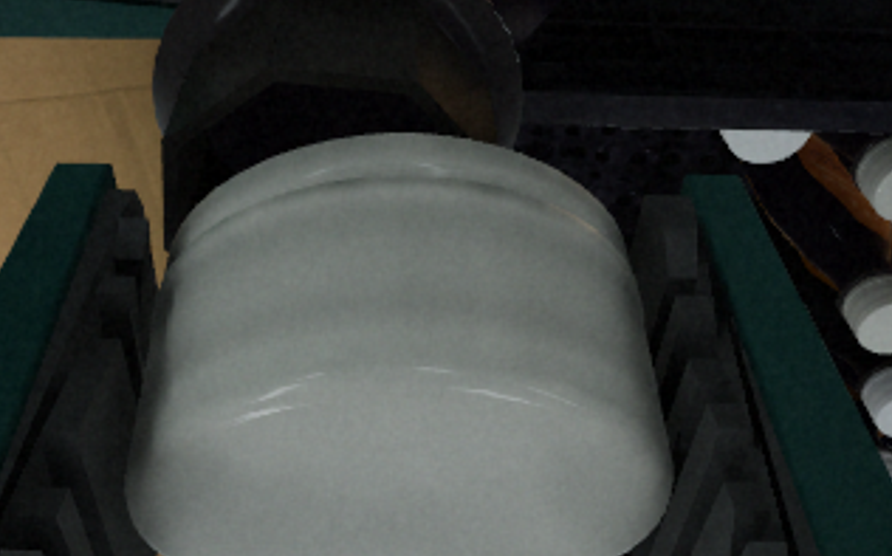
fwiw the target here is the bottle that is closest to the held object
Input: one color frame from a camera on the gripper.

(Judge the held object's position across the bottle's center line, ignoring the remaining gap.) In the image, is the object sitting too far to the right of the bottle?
Yes
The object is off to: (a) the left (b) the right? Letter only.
b
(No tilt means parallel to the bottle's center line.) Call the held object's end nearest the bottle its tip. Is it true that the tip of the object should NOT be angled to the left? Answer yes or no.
yes
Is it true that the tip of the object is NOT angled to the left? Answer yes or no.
no
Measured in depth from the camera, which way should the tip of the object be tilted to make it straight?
Away from the camera
